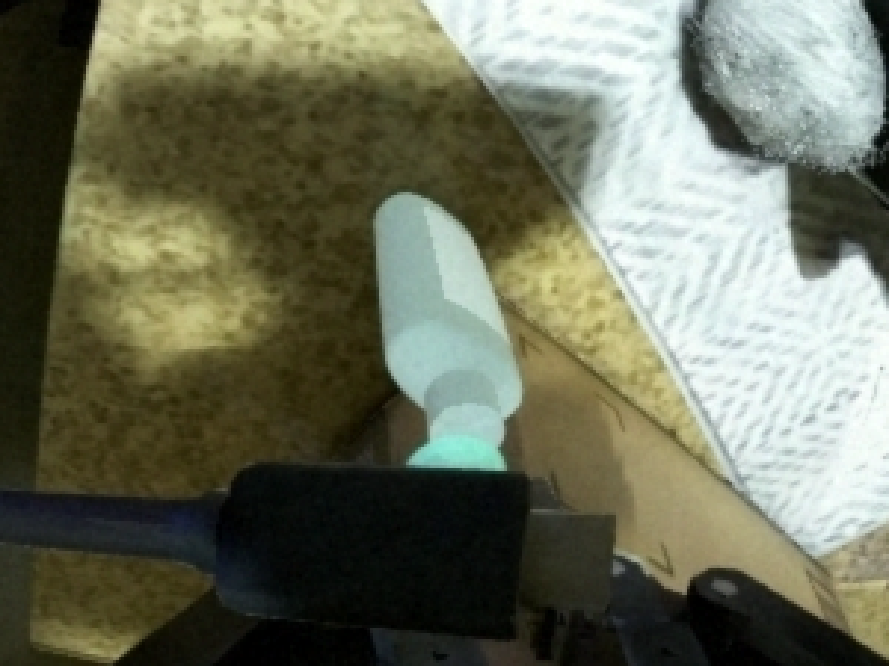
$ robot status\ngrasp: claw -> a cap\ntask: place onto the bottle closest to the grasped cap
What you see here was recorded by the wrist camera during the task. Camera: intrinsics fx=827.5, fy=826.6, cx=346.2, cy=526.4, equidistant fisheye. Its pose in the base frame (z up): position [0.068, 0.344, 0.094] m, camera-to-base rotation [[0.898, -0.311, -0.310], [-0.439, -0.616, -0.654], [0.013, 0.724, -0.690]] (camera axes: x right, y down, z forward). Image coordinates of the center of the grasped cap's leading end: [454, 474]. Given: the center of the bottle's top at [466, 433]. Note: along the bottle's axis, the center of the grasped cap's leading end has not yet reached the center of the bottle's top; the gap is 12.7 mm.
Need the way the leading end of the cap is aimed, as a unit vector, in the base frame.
[0.00, 0.01, -1.00]
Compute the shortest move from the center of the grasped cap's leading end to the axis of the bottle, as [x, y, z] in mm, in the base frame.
[4.1, -1.1, 0.0]
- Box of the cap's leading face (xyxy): [403, 435, 505, 509]
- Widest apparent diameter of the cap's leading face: 103 px
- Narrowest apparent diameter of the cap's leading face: 74 px
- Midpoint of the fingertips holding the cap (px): [457, 519]
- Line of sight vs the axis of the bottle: 40.7°
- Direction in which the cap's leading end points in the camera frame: [-0.02, -0.73, 0.68]
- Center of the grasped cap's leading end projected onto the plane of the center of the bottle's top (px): [448, 436]
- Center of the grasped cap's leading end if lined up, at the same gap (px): [473, 471]
